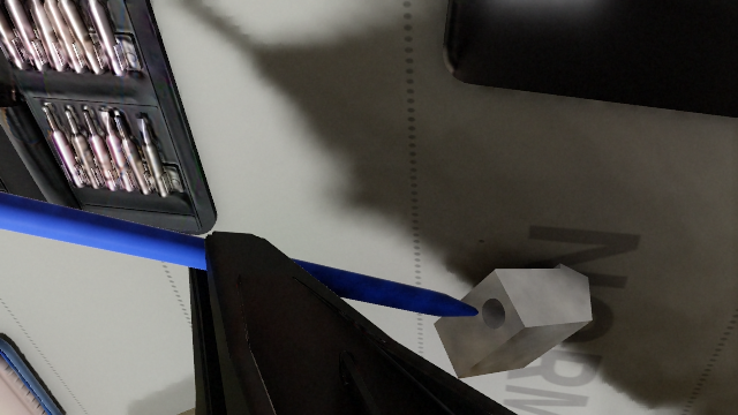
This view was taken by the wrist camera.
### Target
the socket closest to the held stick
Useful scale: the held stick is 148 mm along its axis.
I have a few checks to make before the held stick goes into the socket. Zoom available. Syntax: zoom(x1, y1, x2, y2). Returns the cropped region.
zoom(350, 210, 540, 400)
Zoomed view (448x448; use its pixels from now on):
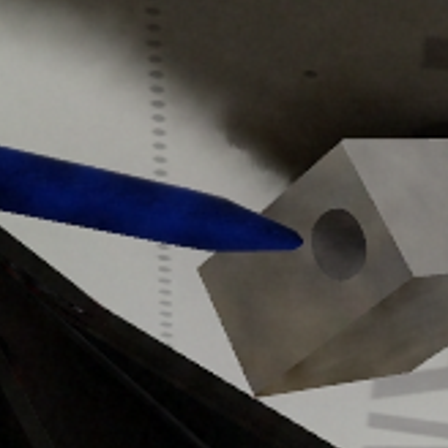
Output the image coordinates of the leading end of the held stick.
[300, 242]
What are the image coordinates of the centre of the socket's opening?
[338, 244]
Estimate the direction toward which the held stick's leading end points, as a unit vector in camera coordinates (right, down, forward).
[0.84, 0.25, 0.48]
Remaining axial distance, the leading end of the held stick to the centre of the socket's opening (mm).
5 mm
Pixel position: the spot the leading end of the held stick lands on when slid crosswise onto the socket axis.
[311, 246]
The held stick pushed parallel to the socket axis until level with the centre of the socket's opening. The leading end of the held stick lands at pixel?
[327, 240]
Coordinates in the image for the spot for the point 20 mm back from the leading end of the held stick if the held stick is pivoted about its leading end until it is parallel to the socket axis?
[168, 251]
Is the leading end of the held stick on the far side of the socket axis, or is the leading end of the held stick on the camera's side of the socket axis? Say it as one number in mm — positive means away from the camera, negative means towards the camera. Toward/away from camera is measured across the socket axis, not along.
2
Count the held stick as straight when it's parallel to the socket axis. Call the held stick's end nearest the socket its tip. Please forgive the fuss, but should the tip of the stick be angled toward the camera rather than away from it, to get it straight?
No
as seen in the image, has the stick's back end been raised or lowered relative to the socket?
it's been raised.
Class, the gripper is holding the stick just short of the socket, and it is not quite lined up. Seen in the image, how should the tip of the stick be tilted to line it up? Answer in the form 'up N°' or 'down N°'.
up 12°
